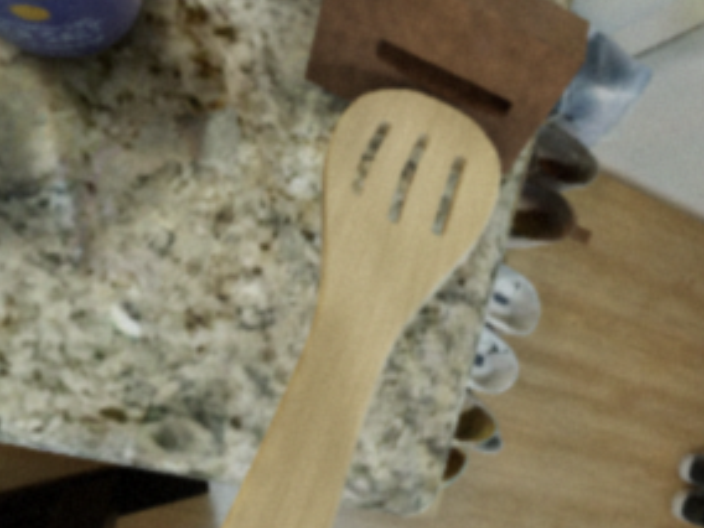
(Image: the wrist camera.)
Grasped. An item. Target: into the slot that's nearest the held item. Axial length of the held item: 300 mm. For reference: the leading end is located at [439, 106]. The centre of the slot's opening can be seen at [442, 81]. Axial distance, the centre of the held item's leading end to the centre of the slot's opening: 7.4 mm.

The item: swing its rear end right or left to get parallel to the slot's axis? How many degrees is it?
left, 1°
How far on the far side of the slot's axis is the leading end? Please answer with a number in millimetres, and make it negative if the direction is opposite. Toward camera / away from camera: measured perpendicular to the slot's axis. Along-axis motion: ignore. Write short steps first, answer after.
Leading end at [439, 106], slot at [442, 81]
Gap along the axis ≈ 7.4 mm
Pushed straight in, it lands at [444, 96]
Its miss has a component of 12.7 px away from the camera
Scale that way ≈ 2.29 px/mm
Offset = 12.7 / 2.29 = 5.5 mm
Answer: 5.5
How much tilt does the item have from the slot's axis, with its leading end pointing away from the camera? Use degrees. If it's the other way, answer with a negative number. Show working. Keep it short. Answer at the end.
Leading end at [439, 106]
50 mm back along its center line: [411, 183]
If it were straight, that would be at [405, 190]
The difference has a component of 8.8 px toward the camera
At about 2.29 px/mm, that's 8.8 / 2.29 = 3.8 mm
Its rear end leans asin(3.8 / 50) = 4° that way, so its leading end points away from the camera
Answer: 4
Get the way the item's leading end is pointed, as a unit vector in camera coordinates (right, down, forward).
[0.24, -0.69, 0.68]
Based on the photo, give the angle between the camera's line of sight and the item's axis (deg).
30°
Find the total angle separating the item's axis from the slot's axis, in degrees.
4°
